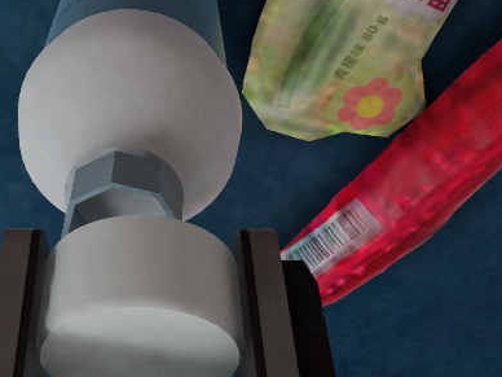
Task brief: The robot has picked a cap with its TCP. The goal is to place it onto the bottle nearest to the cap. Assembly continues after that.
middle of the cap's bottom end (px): (142, 278)
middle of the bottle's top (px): (121, 232)
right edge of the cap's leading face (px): (236, 282)
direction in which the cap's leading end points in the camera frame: [0.00, -0.78, 0.63]
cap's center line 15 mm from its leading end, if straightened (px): (139, 338)
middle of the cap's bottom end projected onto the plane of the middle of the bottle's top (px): (147, 171)
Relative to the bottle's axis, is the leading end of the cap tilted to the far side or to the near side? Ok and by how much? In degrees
near side, 10.6 degrees
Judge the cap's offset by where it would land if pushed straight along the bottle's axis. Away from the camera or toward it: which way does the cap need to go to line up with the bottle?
away
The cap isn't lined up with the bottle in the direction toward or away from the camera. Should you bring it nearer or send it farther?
Farther
